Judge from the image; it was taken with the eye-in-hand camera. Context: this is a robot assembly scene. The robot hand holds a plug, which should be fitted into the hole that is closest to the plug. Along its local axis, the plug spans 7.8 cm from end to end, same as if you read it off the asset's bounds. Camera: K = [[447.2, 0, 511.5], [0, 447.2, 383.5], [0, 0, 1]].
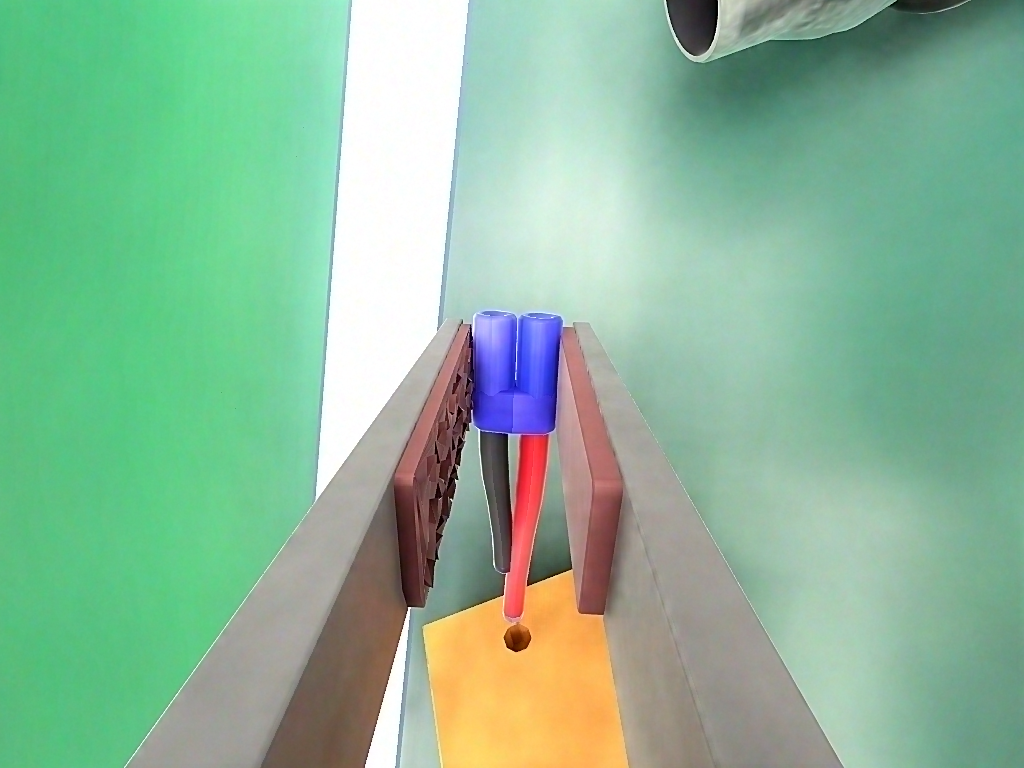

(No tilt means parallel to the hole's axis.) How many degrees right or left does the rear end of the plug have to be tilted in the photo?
15° left.

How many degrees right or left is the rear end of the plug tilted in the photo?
15° right.

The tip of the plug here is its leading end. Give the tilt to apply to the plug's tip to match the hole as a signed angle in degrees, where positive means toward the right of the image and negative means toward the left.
+15°

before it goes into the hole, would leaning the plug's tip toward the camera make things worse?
yes

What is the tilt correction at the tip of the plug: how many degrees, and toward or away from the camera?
14° away from the camera

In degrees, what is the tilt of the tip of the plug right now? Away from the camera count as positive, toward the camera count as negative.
-14°
